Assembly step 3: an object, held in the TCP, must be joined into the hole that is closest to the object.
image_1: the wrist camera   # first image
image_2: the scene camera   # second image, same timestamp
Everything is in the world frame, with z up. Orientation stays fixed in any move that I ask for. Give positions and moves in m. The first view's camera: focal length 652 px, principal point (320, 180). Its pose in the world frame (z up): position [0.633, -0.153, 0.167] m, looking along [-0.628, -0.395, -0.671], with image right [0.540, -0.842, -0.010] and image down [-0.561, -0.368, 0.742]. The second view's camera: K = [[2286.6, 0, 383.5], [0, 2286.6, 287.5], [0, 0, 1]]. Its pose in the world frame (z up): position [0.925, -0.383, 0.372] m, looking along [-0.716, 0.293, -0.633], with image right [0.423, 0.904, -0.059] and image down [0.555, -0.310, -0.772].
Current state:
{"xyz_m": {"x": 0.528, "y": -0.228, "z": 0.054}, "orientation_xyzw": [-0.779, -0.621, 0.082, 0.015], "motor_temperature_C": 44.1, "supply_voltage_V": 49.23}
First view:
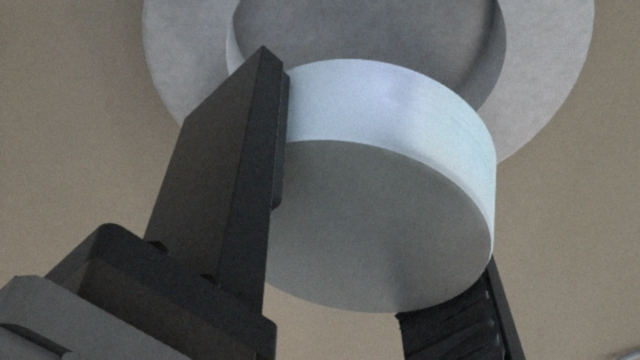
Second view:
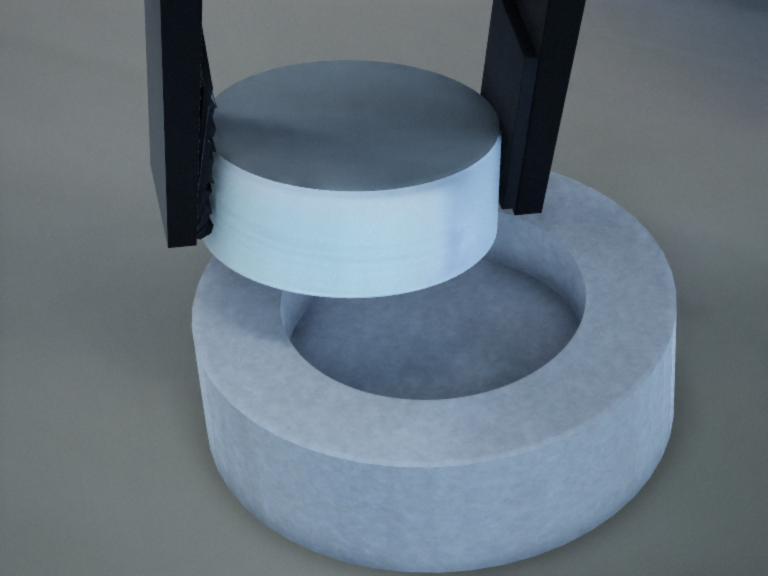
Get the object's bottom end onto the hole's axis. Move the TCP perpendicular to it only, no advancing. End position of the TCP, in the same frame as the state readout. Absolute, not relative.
{"x": 0.547, "y": -0.216, "z": 0.054}
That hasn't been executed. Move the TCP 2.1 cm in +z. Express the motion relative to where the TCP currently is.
{"x": 0.000, "y": 0.000, "z": 0.021}
